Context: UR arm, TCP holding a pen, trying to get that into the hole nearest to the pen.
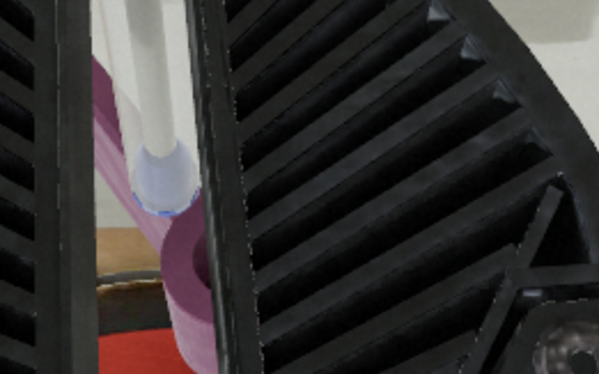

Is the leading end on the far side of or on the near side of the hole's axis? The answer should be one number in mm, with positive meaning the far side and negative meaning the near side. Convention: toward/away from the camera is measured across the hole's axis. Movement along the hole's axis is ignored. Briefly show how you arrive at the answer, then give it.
Leading end at (166, 187), hole at (229, 257)
Gap along the axis ≈ 18.7 mm
Pushed straight in, it lands at (176, 240)
Its miss has a component of 25.2 px to the far side
Scale that way ≈ 8.11 px/mm
Offset = 25.2 / 8.11 = 3.1 mm
So: 3.1
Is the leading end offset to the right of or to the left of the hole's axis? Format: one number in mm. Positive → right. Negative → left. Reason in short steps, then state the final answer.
Leading end at (166, 187), hole at (229, 257)
Gap along the axis ≈ 18.7 mm
Pushed straight in, it lands at (176, 240)
Its miss has a component of 50.0 px left
Scale that way ≈ 8.41 px/mm
Offset = 50.0 / 8.41 = 5.9 mm
So: -5.9
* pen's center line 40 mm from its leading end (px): (146, 29)
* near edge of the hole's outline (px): (235, 294)
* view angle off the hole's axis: 17°
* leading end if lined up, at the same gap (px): (223, 205)
